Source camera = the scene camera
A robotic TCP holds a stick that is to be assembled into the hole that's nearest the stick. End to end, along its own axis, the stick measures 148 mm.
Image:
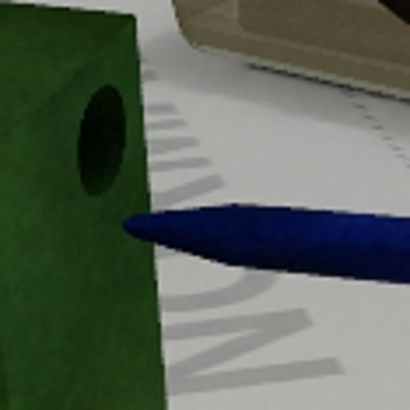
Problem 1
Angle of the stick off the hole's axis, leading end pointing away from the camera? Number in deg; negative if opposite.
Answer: +9
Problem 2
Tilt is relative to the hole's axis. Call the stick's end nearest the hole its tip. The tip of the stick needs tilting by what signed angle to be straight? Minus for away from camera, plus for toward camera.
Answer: +9°
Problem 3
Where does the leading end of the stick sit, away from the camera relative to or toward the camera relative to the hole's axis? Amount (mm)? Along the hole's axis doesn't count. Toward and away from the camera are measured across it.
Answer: toward, 0.6 mm
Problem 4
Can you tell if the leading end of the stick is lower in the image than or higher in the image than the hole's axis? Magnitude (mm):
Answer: lower, 8.0 mm
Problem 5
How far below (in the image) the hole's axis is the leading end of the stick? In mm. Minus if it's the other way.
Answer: +8.0
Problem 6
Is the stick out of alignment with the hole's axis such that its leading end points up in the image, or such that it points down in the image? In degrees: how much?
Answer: down, 3°
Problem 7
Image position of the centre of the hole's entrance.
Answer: [102, 141]
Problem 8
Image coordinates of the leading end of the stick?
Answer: [125, 225]
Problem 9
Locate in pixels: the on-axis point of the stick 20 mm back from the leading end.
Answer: [301, 240]
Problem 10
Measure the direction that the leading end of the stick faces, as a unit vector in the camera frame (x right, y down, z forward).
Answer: [-0.83, -0.09, 0.54]
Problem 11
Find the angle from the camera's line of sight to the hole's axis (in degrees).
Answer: 66°
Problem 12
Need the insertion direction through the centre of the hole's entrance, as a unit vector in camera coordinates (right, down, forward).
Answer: [-0.90, -0.14, 0.40]
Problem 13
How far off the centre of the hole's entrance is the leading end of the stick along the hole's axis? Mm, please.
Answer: 4.0 mm
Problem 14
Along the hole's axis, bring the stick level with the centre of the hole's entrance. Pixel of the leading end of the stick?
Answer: [89, 219]
